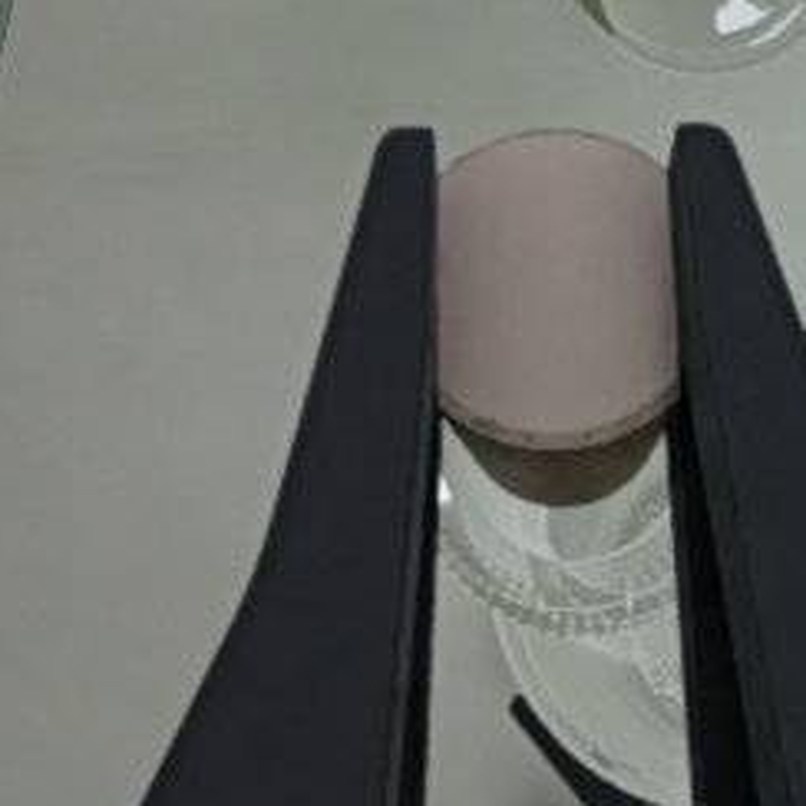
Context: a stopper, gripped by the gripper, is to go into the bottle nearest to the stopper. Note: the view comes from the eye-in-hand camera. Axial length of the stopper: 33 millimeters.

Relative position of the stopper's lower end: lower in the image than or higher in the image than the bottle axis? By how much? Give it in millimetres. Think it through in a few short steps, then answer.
Leading end at (562, 410), bottle at (566, 436)
Gap along the axis ≈ 2.2 mm
Pushed straight in, it lands at (566, 413)
Its miss has a component of 22.6 px up in the image
Scale that way ≈ 11.9 px/mm
Offset = 22.6 / 11.9 = 1.9 mm
=> Higher, 1.9 mm
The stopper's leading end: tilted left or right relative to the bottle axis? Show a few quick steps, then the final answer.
Leading end at (562, 410)
30 mm back along its center line: (555, 294)
If it were straight, that would be at (489, 345)
The difference has a component of 63.7 px right
At about 14.35 px/mm, that's 63.7 / 14.35 = 4.4 mm
Its rear end leans asin(4.4 / 30) = 8° that way, so its leading end points left
=> Left
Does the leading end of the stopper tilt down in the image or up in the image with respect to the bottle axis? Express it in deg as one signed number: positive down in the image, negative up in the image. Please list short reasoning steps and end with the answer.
Leading end at (562, 410)
30 mm back along its center line: (555, 294)
If it were straight, that would be at (489, 345)
The difference has a component of 49.9 px up in the image
At about 14.42 px/mm, that's 49.9 / 14.42 = 3.5 mm
Its rear end leans asin(3.5 / 30) = 7° that way, so its leading end points down in the image
=> 7
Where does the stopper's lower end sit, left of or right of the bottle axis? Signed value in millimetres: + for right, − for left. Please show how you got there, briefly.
Leading end at (562, 410), bottle at (566, 436)
Gap along the axis ≈ 2.2 mm
Pushed straight in, it lands at (566, 413)
Its miss has a component of 0.6 px left
Scale that way ≈ 11.68 px/mm
Offset = 0.6 / 11.68 = 0.1 mm
=> -0.1
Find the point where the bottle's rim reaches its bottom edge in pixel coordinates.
(566, 572)
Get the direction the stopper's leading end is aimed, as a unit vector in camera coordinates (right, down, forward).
[0.01, 0.42, 0.91]
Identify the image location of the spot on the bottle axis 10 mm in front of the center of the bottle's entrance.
(546, 419)
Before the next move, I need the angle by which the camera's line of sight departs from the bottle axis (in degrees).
12 deg
